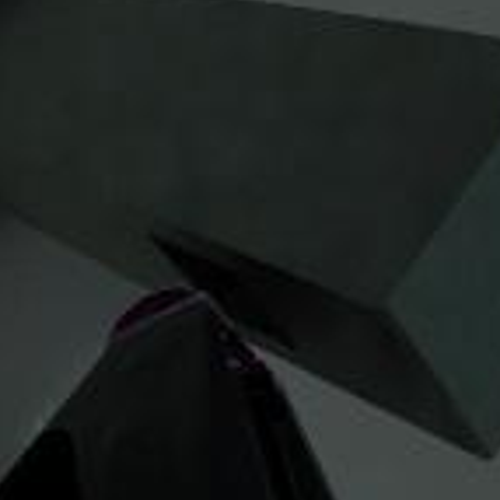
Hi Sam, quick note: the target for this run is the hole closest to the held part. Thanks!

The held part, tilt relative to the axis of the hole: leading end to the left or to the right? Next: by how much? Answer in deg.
9° right

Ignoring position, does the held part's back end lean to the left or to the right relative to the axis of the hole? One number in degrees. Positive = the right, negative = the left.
-9

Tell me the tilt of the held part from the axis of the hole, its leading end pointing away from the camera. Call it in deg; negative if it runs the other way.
-11

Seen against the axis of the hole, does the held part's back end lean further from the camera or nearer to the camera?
further
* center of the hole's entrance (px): (223, 292)
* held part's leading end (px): (233, 330)
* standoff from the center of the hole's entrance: 2.4 mm
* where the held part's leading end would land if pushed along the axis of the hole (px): (248, 311)
